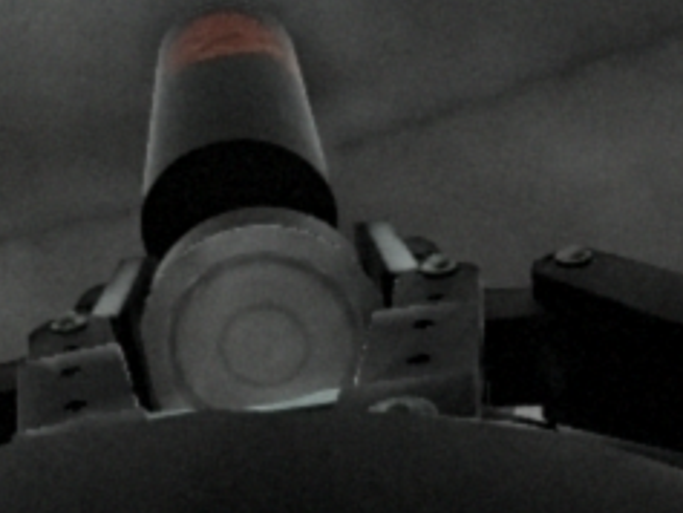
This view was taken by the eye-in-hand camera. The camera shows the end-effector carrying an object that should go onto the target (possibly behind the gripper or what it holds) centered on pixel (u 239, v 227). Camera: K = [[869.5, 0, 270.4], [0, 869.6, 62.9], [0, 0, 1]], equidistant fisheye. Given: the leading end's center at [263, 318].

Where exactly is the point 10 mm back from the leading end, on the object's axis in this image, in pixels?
[264, 340]
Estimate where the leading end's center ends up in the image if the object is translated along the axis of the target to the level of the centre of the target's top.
[252, 227]
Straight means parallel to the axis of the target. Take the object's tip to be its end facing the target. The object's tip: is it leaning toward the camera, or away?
away
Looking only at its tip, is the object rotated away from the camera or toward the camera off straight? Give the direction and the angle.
Away from the camera, 19°
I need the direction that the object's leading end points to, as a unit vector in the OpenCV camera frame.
[-0.02, -0.07, 1.00]
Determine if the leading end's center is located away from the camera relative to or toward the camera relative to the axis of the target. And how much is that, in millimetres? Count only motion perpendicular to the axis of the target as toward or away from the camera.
Away, 0.4 mm
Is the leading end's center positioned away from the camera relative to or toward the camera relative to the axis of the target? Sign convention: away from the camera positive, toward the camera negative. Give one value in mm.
+0.4
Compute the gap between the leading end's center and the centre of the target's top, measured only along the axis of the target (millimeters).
29.4 mm
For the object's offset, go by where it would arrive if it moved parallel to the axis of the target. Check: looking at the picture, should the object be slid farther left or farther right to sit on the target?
Farther left
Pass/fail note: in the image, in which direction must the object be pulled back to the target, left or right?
Left
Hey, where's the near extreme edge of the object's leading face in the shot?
[253, 207]
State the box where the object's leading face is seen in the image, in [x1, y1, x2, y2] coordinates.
[147, 207, 377, 420]
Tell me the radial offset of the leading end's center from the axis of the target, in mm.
2.7 mm
